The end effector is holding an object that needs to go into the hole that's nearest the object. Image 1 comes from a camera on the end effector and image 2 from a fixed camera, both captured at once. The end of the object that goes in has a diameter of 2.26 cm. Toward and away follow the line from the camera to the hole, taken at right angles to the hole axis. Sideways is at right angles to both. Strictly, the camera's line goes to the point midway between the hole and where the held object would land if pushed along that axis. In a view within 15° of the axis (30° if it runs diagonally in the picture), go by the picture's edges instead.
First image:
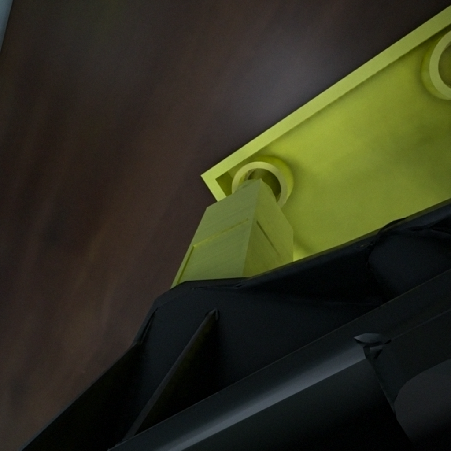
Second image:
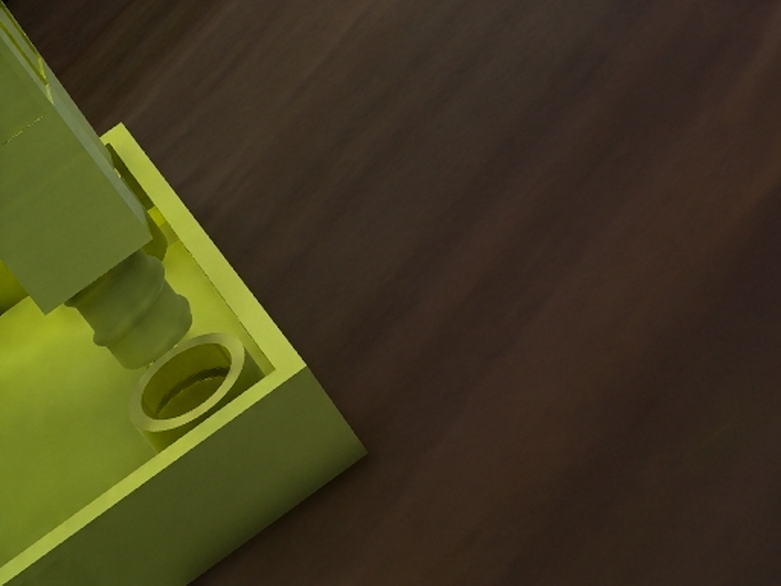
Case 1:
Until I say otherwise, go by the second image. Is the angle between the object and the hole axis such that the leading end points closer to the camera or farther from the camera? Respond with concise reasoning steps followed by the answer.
Leading end at x=159, y=342
50 mm back along its center line: x=30, y=175
If it were straight, that would be at x=42, y=186
The difference has a component of 21.2 px farther from the camera
At about 1.92 px/mm, that's 21.2 / 1.92 = 11.0 mm
Its rear end leans asin(11.0 / 50) = 13° that way, so its leading end points closer to the camera
Answer: closer
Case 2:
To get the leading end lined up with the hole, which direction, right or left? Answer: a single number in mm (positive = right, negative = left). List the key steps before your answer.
Leading end at x=159, y=342, hole at x=186, y=381
Gap along the axis ≈ 12.5 mm
Pushed straight in, it lands at x=186, y=378
Its miss has a component of 1.7 px right
Scale that way ≈ 4.24 px/mm
Offset = 1.7 / 4.24 = 0.4 mm
Answer: -0.4
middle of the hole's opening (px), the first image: x=259, y=190
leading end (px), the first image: x=254, y=196
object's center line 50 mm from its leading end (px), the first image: x=243, y=245
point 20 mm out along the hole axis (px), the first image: x=250, y=198
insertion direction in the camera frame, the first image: [0.29, -0.30, 0.91]
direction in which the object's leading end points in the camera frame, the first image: [0.15, -0.47, 0.87]
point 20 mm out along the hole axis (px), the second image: x=141, y=322
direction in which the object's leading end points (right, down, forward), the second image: [0.55, 0.76, 0.34]
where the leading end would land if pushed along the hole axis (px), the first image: x=259, y=191
